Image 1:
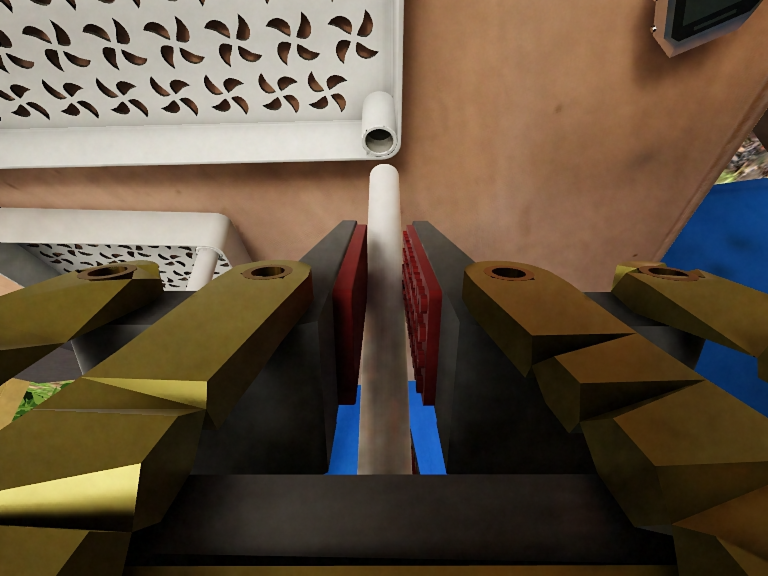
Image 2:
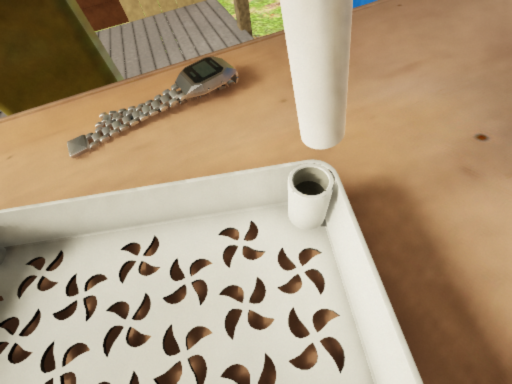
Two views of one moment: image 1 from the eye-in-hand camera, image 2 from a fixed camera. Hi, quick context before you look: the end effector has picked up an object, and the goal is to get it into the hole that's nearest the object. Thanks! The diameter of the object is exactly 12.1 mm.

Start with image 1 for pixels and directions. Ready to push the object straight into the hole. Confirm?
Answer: No. Swing the object's rear end 9 deg farther from the camera, pivoting on its leading end. Move the object 2 mm left and 2 mm closer to the camera. Then slide it straight in.
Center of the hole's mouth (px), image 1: (379,141)
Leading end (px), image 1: (384,176)
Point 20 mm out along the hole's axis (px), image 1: (379,174)
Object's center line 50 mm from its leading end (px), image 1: (384,264)
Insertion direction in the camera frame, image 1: [-0.01, -0.87, 0.49]
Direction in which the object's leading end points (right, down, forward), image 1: [0.00, -0.78, 0.62]
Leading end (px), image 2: (322,134)
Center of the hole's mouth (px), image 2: (310,179)
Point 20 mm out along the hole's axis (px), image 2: (316,137)
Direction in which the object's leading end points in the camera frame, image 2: [0.27, 0.52, 0.81]
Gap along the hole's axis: 19 mm
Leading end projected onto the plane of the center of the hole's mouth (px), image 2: (315,174)
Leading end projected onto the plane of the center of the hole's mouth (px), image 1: (384,146)

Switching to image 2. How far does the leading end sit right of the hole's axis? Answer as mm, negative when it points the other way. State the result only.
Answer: 1

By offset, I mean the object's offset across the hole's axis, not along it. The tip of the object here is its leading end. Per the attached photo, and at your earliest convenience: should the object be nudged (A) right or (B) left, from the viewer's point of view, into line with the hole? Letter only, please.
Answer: B
